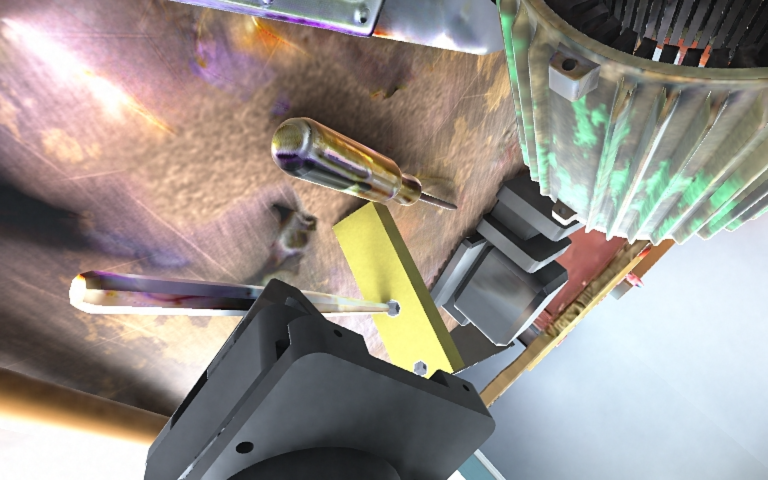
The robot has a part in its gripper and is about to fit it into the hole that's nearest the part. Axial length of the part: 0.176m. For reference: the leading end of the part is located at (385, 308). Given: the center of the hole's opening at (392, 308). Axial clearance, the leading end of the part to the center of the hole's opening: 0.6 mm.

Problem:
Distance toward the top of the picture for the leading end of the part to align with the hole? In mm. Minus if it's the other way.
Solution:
0
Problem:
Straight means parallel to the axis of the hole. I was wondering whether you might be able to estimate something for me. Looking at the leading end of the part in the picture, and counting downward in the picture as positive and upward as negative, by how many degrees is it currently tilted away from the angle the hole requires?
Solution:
+4°
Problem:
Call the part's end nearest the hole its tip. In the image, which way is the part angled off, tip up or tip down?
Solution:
Tip down
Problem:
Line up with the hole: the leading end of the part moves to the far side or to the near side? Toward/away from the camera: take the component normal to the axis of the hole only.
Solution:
near side
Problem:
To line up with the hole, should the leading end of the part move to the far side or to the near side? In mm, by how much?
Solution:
5 mm to the near side
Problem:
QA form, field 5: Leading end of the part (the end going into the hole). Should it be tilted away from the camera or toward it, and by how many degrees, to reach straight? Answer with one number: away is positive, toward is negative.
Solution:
6°
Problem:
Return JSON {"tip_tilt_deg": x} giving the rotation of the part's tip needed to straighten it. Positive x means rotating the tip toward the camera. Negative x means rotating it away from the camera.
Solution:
{"tip_tilt_deg": -6}
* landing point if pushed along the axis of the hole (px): (385, 308)
